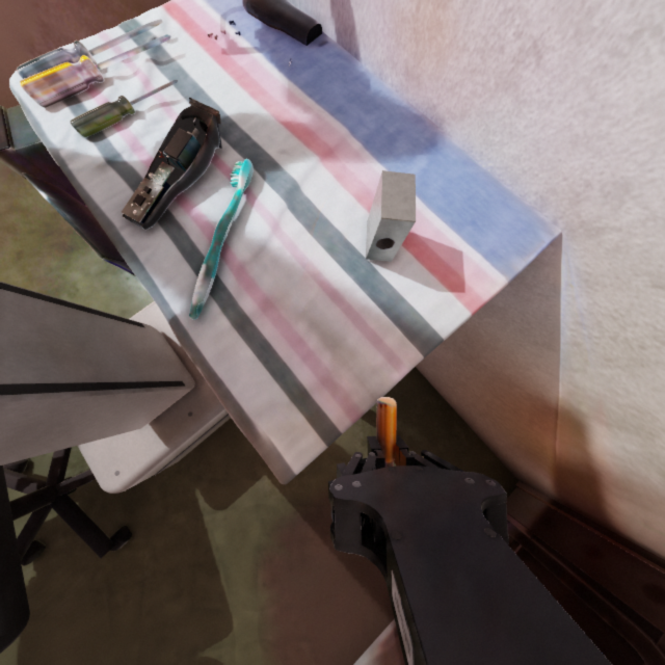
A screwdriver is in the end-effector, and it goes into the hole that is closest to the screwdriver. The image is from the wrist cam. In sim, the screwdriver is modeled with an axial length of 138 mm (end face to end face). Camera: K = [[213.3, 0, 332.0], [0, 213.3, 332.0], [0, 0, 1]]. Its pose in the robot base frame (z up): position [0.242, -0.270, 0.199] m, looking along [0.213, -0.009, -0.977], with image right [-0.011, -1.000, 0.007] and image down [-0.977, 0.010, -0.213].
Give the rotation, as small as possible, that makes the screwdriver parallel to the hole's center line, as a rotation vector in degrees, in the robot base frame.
[1, 15, -4]

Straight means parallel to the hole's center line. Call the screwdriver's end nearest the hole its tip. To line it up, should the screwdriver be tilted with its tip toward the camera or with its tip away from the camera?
Tilt it 15° with its tip away from the camera.

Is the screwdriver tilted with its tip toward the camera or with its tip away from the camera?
It's tilted 15° with its tip toward the camera.

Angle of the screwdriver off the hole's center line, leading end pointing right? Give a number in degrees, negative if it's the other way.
-1

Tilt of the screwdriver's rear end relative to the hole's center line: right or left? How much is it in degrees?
1° right

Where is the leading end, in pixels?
x=386, y=398

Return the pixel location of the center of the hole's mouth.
x=385, y=243

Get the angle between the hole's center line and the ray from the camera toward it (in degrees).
55

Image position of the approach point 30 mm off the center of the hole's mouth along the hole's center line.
x=384, y=274

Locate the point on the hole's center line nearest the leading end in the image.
x=381, y=398

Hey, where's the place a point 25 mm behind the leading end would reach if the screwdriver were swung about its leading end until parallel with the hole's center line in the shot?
x=385, y=432
